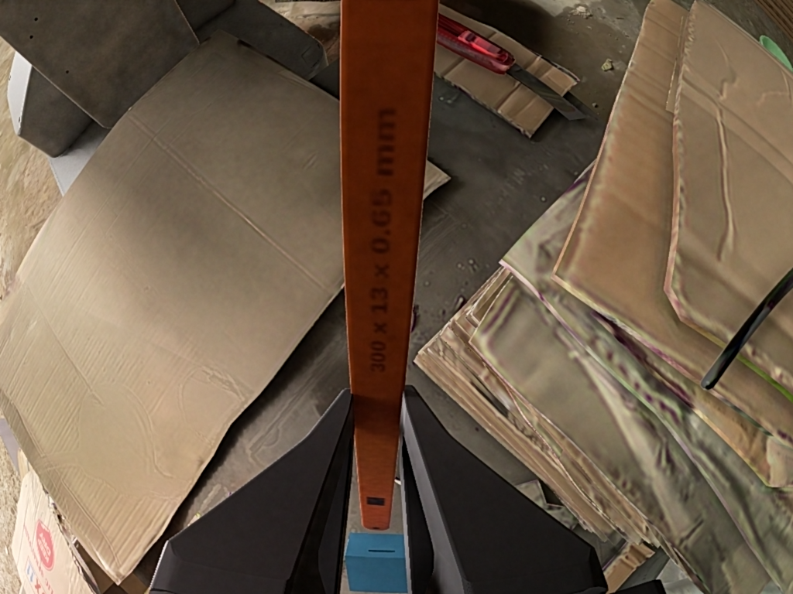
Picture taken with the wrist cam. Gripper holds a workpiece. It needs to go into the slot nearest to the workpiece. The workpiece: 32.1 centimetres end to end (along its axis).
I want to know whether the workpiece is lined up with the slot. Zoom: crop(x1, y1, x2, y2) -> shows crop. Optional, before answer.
crop(290, 420, 430, 560)
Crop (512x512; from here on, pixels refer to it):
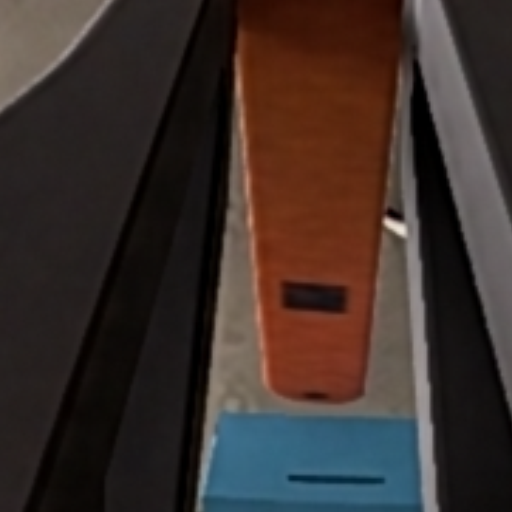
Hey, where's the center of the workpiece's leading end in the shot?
(315, 402)
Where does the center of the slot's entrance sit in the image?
(336, 479)
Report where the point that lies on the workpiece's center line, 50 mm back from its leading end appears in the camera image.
(316, 292)
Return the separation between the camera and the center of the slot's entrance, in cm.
24.0 cm
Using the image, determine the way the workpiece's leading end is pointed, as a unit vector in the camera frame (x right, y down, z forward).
[-0.05, 0.77, 0.64]
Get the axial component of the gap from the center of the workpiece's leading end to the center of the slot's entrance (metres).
0.0183 m
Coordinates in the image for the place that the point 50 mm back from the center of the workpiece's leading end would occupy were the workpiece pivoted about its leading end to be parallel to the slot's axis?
(298, 135)
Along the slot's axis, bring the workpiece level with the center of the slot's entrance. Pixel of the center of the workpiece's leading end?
(321, 481)
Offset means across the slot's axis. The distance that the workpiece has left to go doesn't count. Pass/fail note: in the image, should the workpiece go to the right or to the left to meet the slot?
To the right
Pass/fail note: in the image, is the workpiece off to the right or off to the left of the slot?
Off to the left
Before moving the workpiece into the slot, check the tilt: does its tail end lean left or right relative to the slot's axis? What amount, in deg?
right, 1°
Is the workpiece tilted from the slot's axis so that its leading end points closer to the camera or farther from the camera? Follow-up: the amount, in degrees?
farther, 31°
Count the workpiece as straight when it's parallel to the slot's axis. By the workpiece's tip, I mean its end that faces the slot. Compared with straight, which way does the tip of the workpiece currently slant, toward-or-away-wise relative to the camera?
Away from the camera
